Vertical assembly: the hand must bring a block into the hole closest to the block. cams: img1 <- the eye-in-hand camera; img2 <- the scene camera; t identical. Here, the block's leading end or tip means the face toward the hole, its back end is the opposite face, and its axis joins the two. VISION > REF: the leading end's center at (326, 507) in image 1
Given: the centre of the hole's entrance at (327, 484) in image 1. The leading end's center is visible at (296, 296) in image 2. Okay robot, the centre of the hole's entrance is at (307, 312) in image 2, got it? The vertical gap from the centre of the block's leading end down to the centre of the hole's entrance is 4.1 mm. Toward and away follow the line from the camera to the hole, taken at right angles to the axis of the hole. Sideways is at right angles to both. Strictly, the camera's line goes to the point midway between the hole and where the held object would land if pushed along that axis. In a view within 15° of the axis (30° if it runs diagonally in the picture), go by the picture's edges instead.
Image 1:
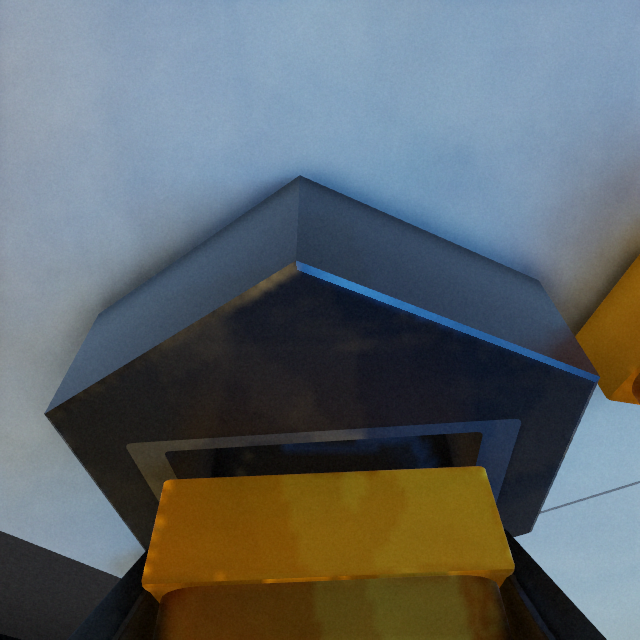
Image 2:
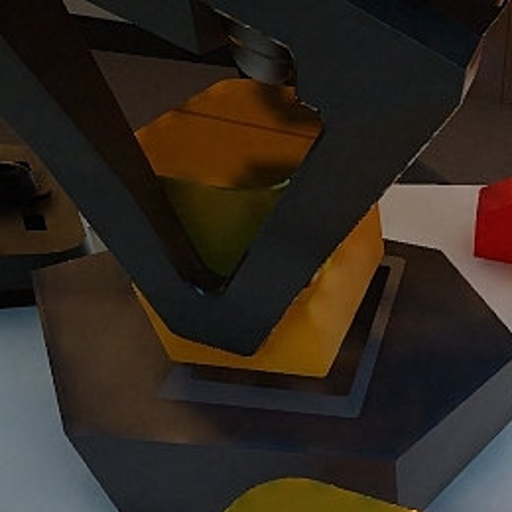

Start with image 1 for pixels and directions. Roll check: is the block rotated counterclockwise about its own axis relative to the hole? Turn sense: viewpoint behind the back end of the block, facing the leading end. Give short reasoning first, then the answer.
Across its leading end, its midline runs from (181, 514) to (471, 501)
Matched to the hole, that would run from (183, 516) to (472, 498)
So it's rolled about 3° clockwise
Answer: no
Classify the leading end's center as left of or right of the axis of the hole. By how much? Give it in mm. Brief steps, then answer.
Leading end at (326, 507), hole at (327, 484)
Gap along the axis ≈ 4.1 mm
Pushed straight in, it lands at (325, 490)
Its miss has a component of 1.4 px left
Scale that way ≈ 4.53 px/mm
Offset = 1.4 / 4.53 = 0.3 mm
Answer: left, 0.3 mm
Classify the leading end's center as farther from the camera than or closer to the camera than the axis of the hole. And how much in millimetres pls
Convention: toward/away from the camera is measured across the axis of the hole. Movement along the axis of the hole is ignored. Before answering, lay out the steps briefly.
Image 1: leading end at (326, 507), hole at (327, 484)
Image 2: leading end at (296, 296), hole at (307, 312)
Let g be the gap along the axis, d the offset away from image 1's camera, and s the offset to the right in image 1
s ≈ -0.3 mm
In image 1 it looks 4.7 mm out along the axis: 0.86 g + 0.5 d = 4.7
In image 2 it looks -2.0 mm across the axis (right is positive): -0.93 d - 0.38 s = -2.0
Solving: g = 4.1 mm, d = 2.3 mm
Answer: farther, 2.3 mm
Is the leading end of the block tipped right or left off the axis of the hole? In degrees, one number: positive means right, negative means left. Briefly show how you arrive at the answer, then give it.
Leading end at (326, 507)
20 mm back along its center line: (330, 613)
If it were straight, that would be at (328, 612)
The difference has a component of 1.2 px right
At about 5.44 px/mm, that's 1.2 / 5.44 = 0.2 mm
Its back end leans asin(0.2 / 20) = 1° that way, so its leading end points left
Answer: -1
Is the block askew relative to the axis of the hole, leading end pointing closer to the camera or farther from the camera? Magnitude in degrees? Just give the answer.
closer, 3°
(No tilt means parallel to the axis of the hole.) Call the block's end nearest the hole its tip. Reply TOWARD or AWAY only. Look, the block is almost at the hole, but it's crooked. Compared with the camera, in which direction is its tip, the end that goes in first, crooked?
TOWARD
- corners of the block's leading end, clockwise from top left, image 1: (162, 479), (485, 464), (459, 531), (197, 542)
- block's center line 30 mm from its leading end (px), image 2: (263, 174)
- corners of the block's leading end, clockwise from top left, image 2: (272, 232), (385, 251), (326, 378), (168, 361)
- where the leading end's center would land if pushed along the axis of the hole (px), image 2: (298, 310)
